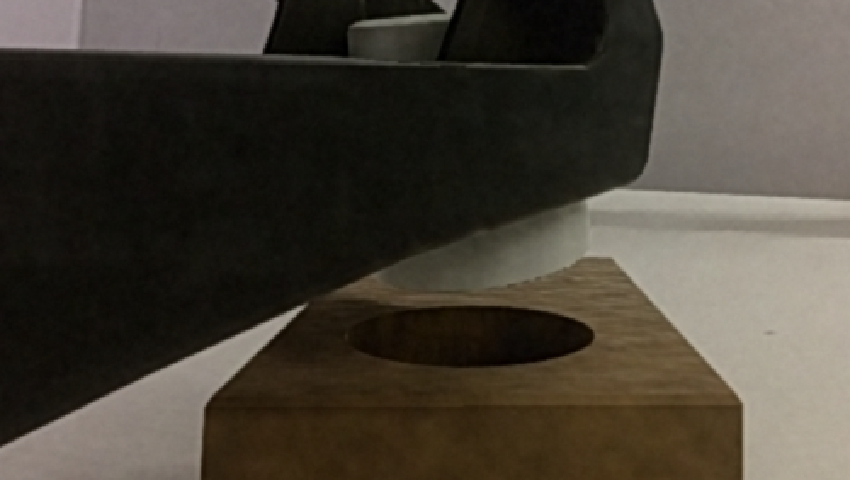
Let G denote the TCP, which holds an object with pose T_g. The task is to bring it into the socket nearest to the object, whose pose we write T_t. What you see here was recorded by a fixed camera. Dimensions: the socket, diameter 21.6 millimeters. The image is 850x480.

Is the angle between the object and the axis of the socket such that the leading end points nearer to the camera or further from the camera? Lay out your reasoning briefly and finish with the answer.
If it were straight, the object would be seen about 82° from end-on
It's seen about 73° from end-on
Its tail end leans 82 - 73 = 9° nearer to the camera, so its leading end points further from the camera
=> Further
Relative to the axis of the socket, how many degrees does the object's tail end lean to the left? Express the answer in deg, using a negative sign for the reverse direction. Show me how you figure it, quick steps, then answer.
Leading end at (480, 252)
10 mm back along its center line: (470, 140)
If it were straight, that would be at (483, 138)
The difference has a component of 13.0 px to the left
At about 11.33 px/mm, that's 13.0 / 11.33 = 1.1 mm
Its tail end leans asin(1.1 / 10) = 6° that way, so its leading end points to the right
=> 6
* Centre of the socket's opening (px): (472, 331)
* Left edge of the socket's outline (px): (346, 332)
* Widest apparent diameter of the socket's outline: 249 px
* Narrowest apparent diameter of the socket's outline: 61 px
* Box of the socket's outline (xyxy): [345, 305, 594, 367]
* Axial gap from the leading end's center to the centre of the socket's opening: 6.9 mm
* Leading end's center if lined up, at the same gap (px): (474, 251)
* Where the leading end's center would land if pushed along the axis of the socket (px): (478, 332)
